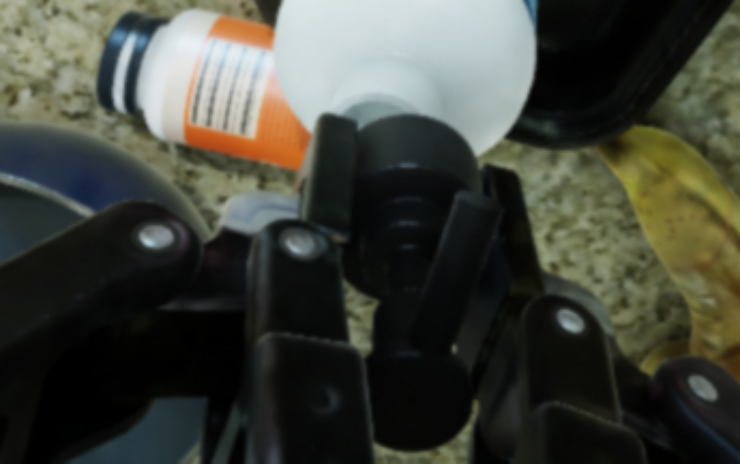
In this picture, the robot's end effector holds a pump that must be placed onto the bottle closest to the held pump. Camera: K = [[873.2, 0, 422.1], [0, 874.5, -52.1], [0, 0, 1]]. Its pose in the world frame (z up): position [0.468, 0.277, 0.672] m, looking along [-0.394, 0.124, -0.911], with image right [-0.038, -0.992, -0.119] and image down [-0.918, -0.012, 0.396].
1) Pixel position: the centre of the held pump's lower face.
(407, 178)
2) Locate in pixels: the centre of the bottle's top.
(378, 140)
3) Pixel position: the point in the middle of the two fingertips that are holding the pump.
(404, 180)
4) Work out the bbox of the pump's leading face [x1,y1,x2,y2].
[334, 112, 479, 241]
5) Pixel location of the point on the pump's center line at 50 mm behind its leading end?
(411, 378)
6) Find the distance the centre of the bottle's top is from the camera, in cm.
19.2 cm
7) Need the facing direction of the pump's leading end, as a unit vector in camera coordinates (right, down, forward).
[-0.03, -0.28, 0.96]
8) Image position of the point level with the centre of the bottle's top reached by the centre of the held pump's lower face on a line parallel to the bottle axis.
(420, 116)
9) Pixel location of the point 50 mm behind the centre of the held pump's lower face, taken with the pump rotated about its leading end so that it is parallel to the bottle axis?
(357, 410)
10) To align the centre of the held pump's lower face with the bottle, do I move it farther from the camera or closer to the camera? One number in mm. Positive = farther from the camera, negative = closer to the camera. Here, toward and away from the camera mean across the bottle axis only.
+8
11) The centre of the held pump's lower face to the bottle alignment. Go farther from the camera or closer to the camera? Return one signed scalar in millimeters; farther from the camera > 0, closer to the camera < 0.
+8
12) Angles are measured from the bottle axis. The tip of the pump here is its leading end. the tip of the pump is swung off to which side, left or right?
left
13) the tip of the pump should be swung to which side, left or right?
right
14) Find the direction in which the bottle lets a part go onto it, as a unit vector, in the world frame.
[0.00, 0.00, -1.00]
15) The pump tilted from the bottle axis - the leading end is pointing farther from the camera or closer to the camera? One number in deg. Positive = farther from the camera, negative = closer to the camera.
+8.7
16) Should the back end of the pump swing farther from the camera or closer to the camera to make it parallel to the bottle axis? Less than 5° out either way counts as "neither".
Farther
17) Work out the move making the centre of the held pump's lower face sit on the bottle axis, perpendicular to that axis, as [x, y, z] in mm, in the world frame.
[-6.4, 9.2, 0.0]
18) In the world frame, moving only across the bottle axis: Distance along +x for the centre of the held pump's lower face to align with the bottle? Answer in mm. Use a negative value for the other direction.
-6
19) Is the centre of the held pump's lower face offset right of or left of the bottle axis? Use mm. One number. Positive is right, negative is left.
+7
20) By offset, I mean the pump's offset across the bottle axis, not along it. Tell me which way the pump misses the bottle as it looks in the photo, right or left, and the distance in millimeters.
Right, 7 millimeters
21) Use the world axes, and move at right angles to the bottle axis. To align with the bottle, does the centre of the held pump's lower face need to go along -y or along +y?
+y
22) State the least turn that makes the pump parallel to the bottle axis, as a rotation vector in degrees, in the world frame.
[-9, -7, 0]
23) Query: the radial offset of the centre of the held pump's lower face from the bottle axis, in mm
11 mm
